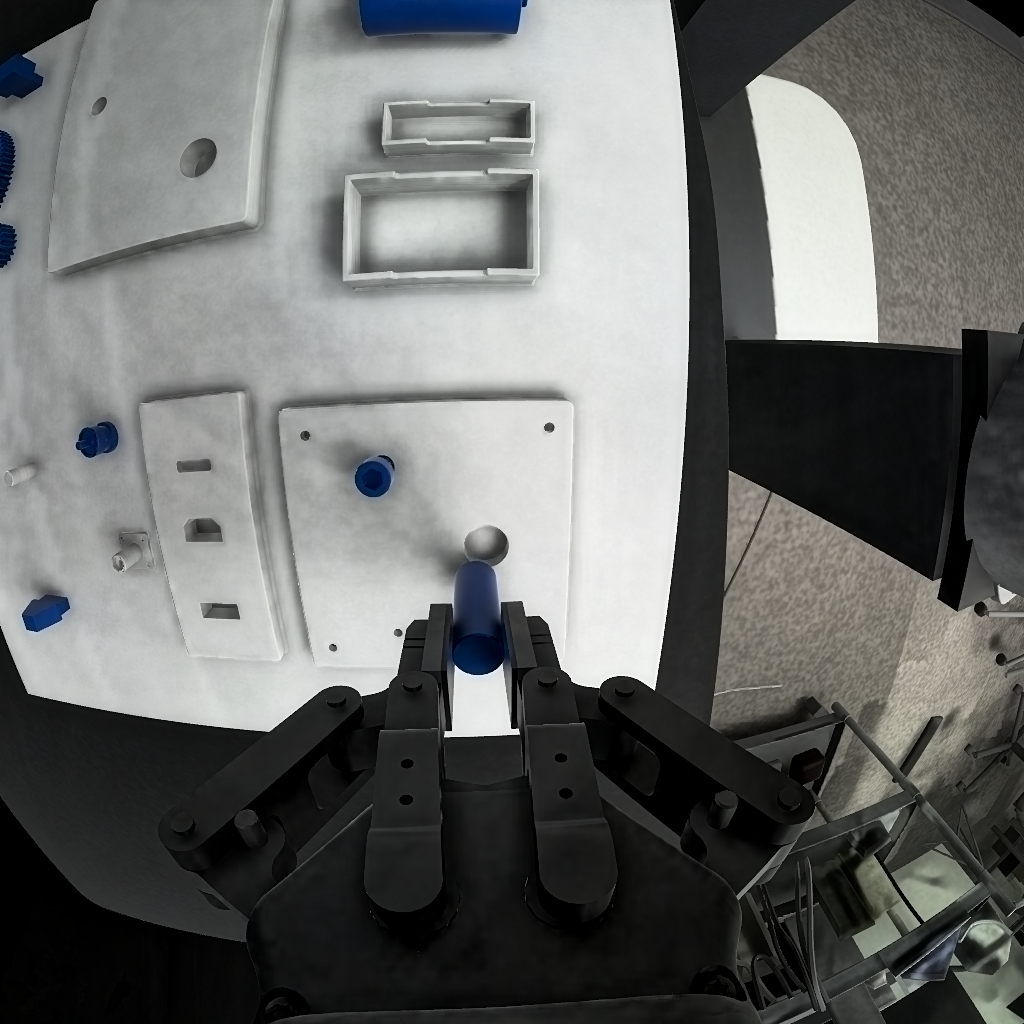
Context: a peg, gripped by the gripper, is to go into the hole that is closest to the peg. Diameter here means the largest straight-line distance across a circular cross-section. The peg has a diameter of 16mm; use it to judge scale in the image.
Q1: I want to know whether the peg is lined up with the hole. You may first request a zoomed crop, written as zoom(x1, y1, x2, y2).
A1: zoom(350, 460, 550, 660)
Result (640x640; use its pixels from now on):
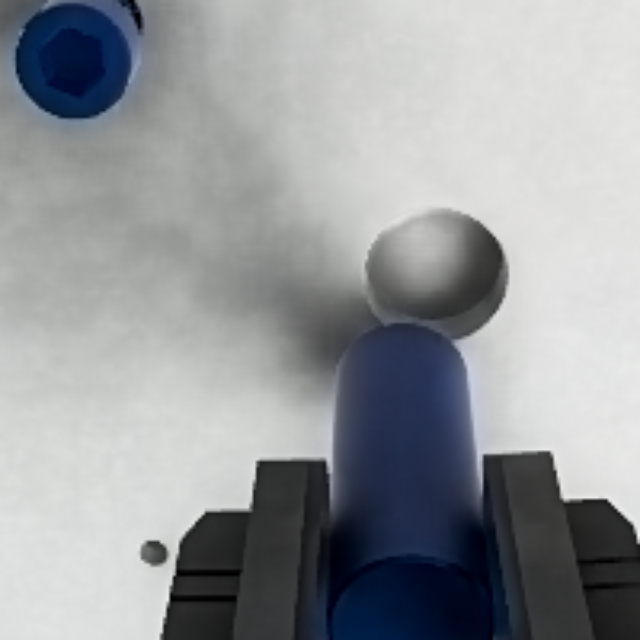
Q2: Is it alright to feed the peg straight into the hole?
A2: No. Tilt the peg's rear end 4 degrees toward the viewer, pivoting on its leading end. Shift the peg 5 mm to the right and 11 mm toward the viewer. Then push it straight in.
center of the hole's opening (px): [435, 277]
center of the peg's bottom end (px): [401, 381]
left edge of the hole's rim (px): [363, 281]
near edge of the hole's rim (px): [431, 208]
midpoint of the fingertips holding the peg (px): [409, 573]
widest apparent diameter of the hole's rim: 144 px
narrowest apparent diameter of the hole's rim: 132 px
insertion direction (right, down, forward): [-0.08, -0.30, 0.95]
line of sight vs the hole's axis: 21 degrees
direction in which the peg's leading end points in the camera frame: [-0.08, -0.36, 0.93]
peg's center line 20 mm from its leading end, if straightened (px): [404, 457]
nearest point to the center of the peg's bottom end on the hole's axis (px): [436, 290]
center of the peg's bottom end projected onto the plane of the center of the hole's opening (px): [401, 366]
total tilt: 4 degrees
